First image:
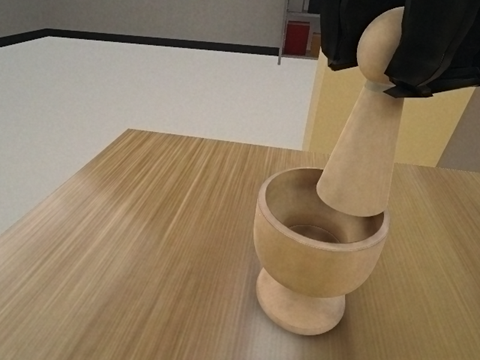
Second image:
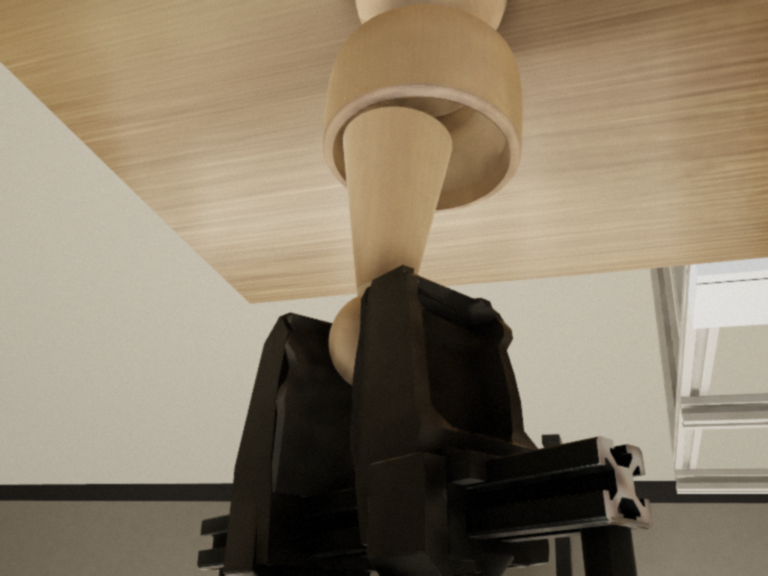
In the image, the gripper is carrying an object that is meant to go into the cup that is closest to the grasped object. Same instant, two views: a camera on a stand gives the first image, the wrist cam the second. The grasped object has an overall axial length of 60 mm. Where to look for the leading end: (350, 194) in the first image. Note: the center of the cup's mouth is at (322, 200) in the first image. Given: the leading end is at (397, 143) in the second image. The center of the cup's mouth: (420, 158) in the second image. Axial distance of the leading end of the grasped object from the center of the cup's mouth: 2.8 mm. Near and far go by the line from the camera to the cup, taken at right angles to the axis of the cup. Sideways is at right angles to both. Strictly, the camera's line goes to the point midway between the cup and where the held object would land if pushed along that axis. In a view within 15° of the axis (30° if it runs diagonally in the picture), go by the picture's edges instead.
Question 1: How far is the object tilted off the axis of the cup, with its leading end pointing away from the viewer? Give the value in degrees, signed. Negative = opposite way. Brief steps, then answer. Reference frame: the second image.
If it were straight, the object would be seen about 50° from end-on
It's seen about 51° from end-on
Its rear end leans 51 - 50 = 1° away from the viewer, so its leading end points toward the viewer
=> -1

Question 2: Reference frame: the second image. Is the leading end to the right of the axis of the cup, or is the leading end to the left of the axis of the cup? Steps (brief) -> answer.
Leading end at (397, 143), cup at (420, 158)
Gap along the axis ≈ 2.8 mm
Pushed straight in, it lands at (398, 133)
Its miss has a component of 24.1 px to the left
Scale that way ≈ 4.25 px/mm
Offset = 24.1 / 4.25 = 5.7 mm
=> left

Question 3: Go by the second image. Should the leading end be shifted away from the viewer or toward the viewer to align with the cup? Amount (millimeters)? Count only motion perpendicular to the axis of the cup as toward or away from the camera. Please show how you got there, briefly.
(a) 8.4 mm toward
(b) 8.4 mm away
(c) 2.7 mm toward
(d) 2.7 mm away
The second image: leading end at (397, 143), cup at (420, 158)
The first image: leading end at (350, 194), cup at (322, 200)
Let g be the gap along the axis, d the offset away from the second image's camera, and s the offset to the right in the second image
s ≈ -5.7 mm
In the second image it looks -3.1 mm out along the axis: 0.78 g + 0.63 d + 0.01 s = -3.1
In the first image it looks 9.1 mm across the axis (right is positive): -0.99 d - 0.14 s = 9.1
Solving: g = 2.9 mm, d = -8.4 mm
=> b

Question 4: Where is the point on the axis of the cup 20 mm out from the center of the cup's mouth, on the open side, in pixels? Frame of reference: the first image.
(334, 153)

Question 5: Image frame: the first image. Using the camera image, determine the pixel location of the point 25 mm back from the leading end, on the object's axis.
(370, 132)

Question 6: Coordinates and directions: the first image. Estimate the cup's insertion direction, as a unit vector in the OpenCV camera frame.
[-0.04, 0.82, 0.58]

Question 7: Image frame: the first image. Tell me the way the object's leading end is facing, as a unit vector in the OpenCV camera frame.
[-0.04, 0.82, 0.57]

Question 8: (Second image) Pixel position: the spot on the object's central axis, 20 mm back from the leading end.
(391, 216)

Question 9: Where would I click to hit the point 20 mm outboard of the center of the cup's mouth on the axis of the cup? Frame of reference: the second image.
(416, 228)

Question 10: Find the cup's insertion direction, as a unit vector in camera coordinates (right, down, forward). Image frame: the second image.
[0.07, -0.88, 0.47]

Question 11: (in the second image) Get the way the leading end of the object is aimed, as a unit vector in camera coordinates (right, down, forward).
[0.08, -0.88, 0.47]

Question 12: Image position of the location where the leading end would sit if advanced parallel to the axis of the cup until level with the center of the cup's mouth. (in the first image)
(348, 200)

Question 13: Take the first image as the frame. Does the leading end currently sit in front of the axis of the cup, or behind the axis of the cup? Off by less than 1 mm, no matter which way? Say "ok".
behind
